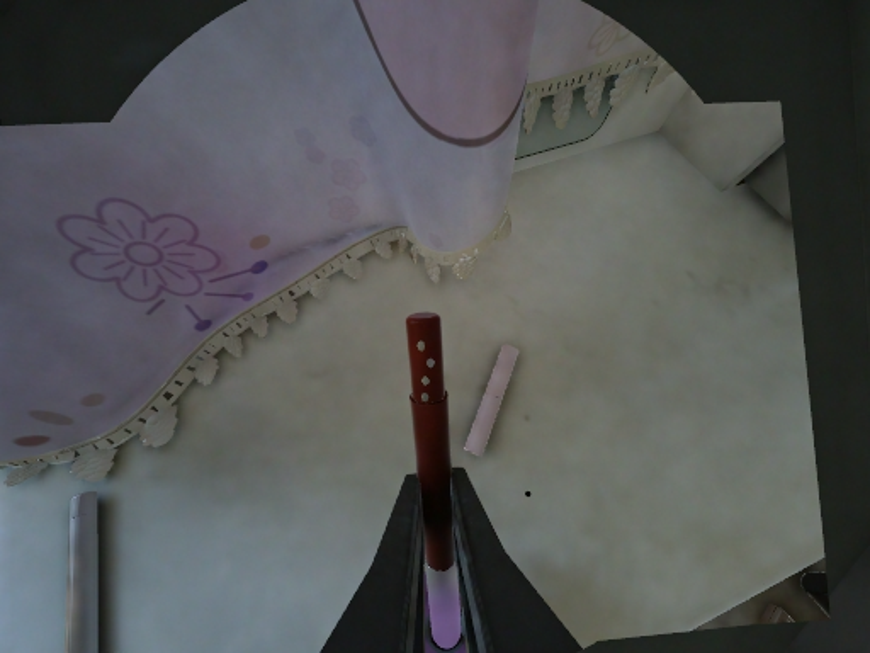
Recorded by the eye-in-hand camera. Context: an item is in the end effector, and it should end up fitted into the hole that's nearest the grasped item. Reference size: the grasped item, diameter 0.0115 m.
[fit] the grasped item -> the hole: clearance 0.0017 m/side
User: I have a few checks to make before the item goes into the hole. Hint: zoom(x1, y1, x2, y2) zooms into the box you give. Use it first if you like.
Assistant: zoom(360, 483, 530, 653)
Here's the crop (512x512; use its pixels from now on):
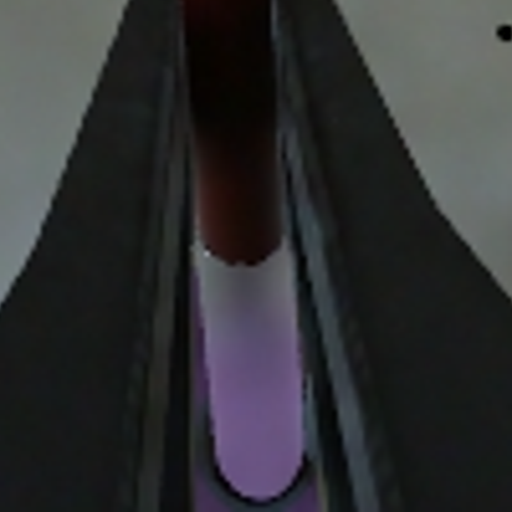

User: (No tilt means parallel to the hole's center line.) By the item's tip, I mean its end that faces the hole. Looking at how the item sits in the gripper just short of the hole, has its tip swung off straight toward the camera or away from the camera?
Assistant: Its tip has swung 6° away from the camera.

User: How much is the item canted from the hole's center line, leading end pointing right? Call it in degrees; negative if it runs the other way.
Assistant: -1

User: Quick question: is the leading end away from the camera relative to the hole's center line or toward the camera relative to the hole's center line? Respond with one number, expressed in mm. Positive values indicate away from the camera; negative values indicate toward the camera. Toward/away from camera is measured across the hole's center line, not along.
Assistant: -3.1

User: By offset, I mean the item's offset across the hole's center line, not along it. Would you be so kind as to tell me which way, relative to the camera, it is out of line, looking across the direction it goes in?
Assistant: Toward the camera

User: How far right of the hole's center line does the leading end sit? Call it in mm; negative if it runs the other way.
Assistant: 0.1

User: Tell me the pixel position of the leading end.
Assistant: [259, 442]

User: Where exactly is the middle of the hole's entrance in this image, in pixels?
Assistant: [258, 434]

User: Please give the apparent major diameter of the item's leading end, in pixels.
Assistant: 114 px

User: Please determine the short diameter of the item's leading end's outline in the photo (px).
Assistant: 87 px

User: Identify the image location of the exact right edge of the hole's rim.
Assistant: [312, 426]

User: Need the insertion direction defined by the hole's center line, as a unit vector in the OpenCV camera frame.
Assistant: [0.08, 0.98, 0.19]

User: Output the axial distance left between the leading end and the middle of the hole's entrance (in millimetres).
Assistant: 3.4 mm

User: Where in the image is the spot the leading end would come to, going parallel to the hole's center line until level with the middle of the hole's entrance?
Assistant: [261, 462]

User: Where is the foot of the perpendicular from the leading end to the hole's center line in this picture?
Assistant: [256, 414]

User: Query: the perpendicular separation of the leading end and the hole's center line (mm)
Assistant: 3.1 mm
